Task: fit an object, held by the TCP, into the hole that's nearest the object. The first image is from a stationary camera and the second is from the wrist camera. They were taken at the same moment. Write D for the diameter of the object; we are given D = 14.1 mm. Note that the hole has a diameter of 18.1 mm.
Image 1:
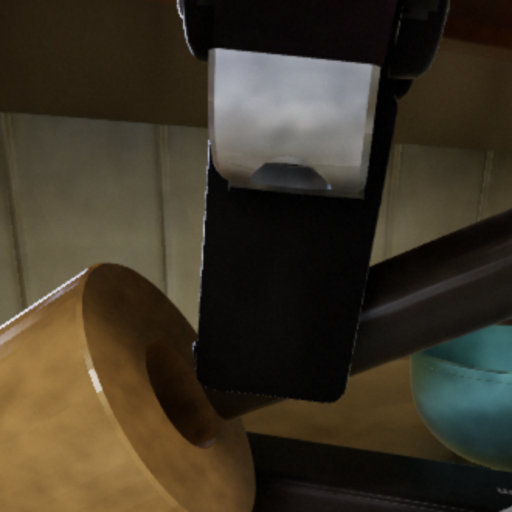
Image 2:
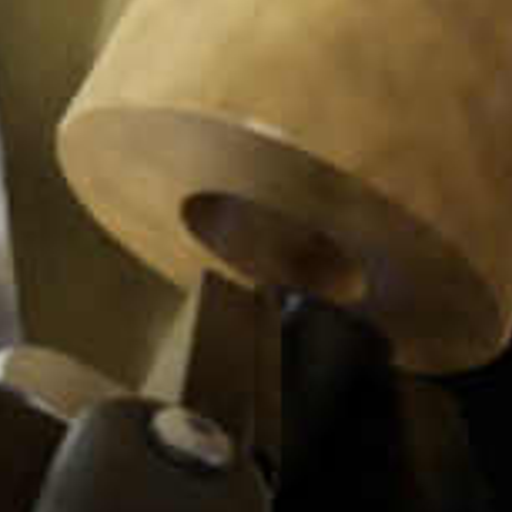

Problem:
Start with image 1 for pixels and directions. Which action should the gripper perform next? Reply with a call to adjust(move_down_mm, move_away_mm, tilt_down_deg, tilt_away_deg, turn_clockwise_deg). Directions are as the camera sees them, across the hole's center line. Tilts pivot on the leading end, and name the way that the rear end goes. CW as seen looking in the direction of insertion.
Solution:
adjust(-0.2, -7.5, -6, -3, 0)
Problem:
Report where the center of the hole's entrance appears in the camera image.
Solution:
(182, 394)
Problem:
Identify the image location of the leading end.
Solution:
(208, 382)
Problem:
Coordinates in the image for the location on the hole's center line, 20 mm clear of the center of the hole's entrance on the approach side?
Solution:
(300, 331)
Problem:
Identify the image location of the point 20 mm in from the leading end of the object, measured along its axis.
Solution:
(325, 336)
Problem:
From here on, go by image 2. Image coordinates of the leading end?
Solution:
(329, 311)
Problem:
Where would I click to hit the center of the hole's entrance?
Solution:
(270, 249)
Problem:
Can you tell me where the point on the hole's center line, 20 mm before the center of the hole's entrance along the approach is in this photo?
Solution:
(174, 460)
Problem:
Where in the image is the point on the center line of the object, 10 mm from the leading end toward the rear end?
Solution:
(285, 417)
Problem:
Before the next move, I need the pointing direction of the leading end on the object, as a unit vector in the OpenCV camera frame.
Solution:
[0.41, -0.80, 0.43]
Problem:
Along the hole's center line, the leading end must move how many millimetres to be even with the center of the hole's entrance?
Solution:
1.9 mm
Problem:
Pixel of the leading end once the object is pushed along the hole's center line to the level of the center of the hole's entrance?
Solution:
(337, 292)
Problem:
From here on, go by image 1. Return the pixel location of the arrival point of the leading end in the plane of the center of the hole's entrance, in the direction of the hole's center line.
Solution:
(198, 387)
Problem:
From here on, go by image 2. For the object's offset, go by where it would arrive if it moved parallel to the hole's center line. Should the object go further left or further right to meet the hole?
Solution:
left
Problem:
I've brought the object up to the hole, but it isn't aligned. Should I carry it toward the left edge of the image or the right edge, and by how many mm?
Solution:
The left edge, 7.0 mm
